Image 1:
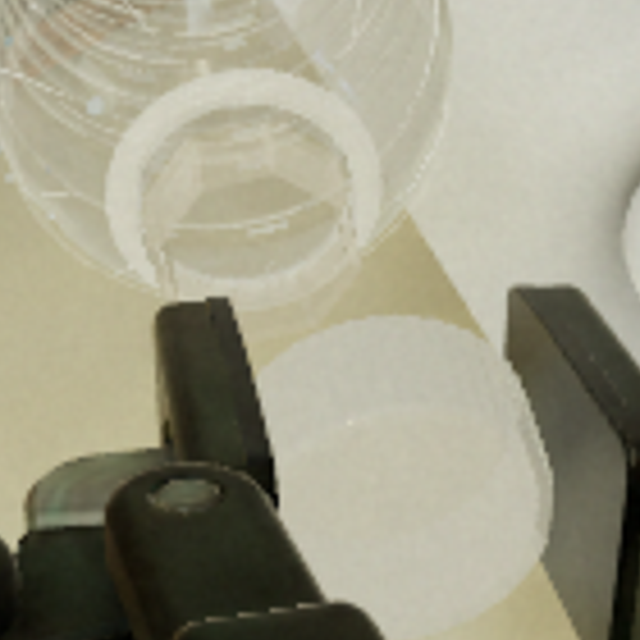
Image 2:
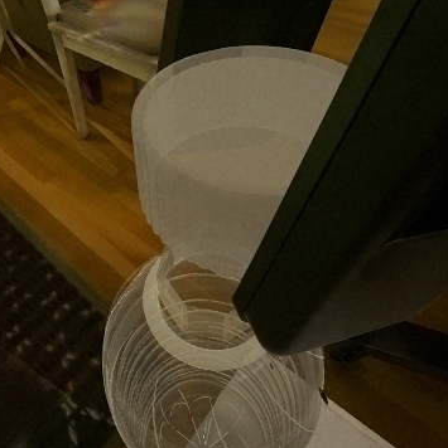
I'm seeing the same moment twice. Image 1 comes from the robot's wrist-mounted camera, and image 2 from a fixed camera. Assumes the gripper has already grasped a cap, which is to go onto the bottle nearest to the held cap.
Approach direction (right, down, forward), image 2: [0.09, 0.72, 0.69]
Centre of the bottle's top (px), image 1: (255, 257)
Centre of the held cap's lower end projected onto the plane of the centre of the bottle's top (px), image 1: (332, 252)
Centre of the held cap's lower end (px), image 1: (378, 440)
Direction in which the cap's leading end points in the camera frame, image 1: [-0.03, -0.53, 0.85]
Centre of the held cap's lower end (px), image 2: (246, 185)
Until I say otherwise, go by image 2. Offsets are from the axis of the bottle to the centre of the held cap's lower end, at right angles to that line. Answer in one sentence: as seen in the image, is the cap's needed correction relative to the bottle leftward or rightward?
Its needed correction is leftward.
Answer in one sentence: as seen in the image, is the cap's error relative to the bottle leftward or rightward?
Its error is rightward.
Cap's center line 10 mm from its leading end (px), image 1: (395, 509)
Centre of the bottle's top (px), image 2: (213, 265)
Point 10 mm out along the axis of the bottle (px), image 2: (214, 237)
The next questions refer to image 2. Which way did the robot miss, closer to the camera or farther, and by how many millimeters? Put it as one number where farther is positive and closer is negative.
-7 mm
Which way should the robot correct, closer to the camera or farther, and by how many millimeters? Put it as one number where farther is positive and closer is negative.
+7 mm
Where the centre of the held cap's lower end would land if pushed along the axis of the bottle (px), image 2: (231, 300)
